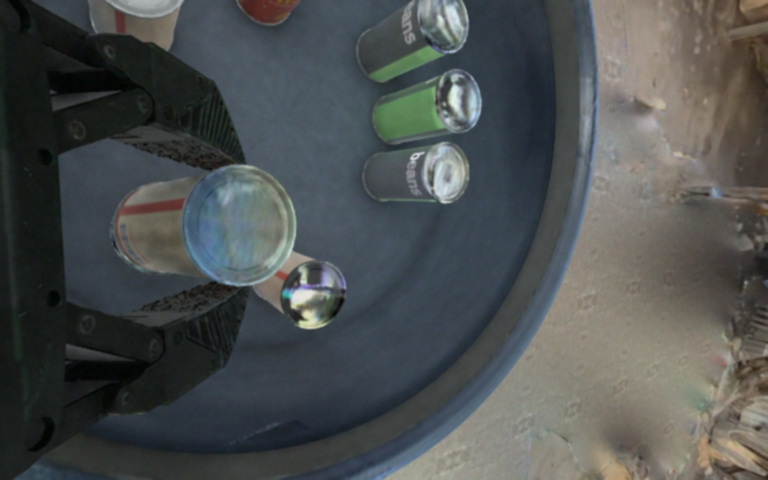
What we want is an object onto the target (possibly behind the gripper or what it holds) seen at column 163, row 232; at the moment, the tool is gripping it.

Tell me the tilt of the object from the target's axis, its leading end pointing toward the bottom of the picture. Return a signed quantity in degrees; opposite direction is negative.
4
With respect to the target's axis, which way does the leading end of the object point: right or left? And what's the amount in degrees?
left, 16°
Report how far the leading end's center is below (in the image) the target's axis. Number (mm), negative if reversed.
-3
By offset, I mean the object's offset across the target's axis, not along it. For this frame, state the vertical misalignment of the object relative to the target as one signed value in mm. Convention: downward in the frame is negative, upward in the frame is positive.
+3 mm
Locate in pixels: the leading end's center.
[165, 227]
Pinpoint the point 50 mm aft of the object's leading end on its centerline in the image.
[205, 226]
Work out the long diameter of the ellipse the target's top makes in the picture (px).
100 px
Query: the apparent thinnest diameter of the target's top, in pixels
86 px
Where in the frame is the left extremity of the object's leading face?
[112, 229]
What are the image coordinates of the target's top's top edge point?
[160, 187]
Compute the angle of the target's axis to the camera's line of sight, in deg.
6°
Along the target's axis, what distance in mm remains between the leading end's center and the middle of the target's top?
Unclear from nearly end-on: probably 0 to 17 mm. A side view would settle it.
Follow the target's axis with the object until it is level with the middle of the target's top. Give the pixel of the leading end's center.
[164, 226]
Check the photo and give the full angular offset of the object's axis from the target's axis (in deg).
17°
